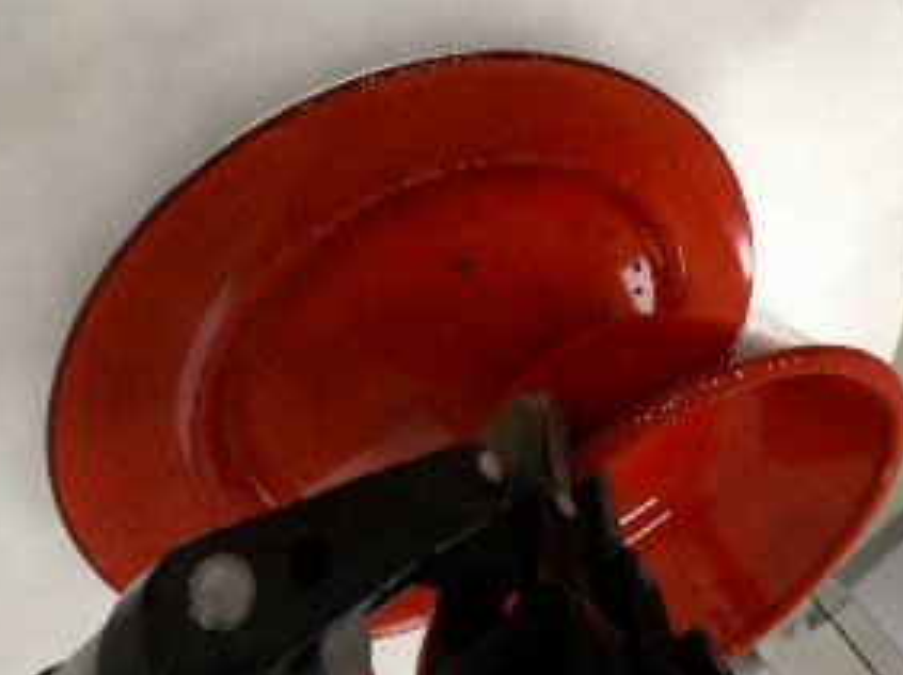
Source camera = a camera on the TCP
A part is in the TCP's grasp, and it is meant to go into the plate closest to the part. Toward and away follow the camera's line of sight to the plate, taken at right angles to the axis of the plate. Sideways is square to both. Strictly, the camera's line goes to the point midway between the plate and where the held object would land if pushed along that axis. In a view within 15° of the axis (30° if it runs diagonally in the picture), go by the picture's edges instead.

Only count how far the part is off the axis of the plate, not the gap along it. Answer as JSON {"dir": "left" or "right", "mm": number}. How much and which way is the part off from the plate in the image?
{"dir": "right", "mm": 23.5}
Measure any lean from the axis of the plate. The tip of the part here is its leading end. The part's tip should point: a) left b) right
a
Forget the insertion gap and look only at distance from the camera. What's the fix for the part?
Move it toward the camera.
